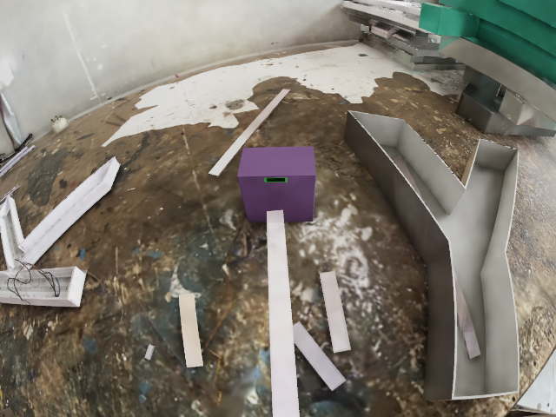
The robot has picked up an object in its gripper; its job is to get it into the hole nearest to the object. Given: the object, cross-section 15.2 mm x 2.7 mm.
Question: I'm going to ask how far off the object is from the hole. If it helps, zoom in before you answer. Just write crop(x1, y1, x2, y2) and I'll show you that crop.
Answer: crop(220, 160, 340, 280)
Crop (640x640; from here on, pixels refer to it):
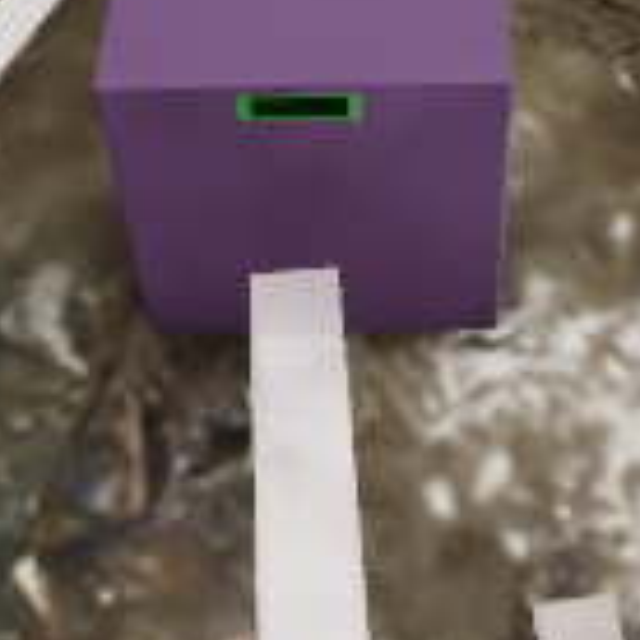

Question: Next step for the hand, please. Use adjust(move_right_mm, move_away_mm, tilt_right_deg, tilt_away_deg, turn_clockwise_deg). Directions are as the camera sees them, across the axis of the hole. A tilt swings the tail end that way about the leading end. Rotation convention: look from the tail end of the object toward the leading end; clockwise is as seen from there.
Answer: adjust(-0.8, -19.7, -4, 9, 2)
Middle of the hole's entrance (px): (299, 107)
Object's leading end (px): (294, 276)
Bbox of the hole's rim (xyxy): [248, 97, 349, 118]
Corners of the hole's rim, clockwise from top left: (248, 98), (348, 97), (349, 116), (251, 118)
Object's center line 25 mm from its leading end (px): (299, 381)
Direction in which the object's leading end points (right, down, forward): [-0.04, -0.67, 0.74]
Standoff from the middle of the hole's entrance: 22.0 mm
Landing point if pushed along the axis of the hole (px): (299, 183)
